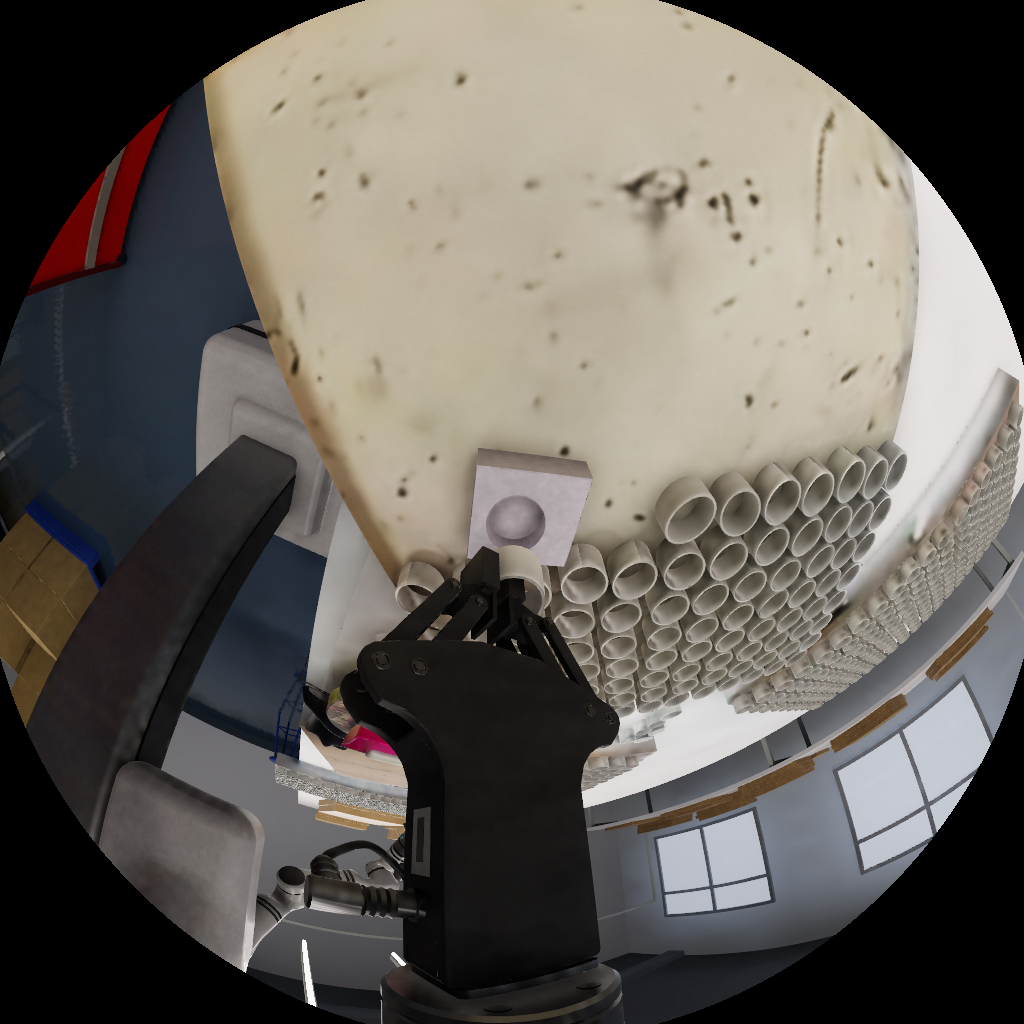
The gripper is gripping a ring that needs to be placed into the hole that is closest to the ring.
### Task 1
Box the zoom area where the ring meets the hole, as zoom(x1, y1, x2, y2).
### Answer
zoom(420, 450, 610, 640)
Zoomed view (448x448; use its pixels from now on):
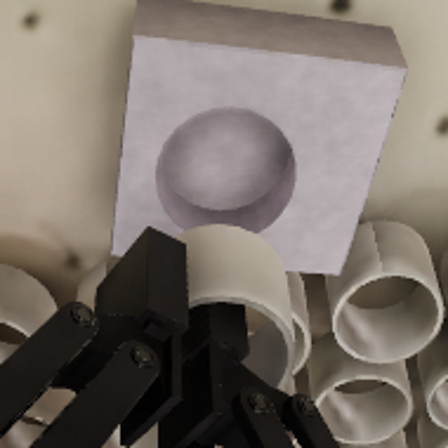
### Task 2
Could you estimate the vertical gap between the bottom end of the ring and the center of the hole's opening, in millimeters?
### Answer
24 mm
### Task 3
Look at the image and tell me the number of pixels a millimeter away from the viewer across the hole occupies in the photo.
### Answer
3.8
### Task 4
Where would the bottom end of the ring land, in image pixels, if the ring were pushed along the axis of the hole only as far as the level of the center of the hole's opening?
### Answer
[211, 207]
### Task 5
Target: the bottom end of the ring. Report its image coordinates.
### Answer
[214, 291]
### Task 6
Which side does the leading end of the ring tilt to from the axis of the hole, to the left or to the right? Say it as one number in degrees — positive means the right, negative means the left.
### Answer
0
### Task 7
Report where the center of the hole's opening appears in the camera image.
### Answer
[225, 179]
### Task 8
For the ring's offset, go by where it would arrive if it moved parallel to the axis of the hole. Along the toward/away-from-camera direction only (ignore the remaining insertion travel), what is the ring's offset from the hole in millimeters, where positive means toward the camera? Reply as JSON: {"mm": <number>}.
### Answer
{"mm": -8}
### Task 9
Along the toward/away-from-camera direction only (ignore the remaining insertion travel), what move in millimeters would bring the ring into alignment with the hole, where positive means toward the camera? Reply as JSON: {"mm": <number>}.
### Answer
{"mm": 8}
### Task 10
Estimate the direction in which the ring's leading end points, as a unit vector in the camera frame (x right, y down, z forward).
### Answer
[-0.03, -0.59, 0.81]
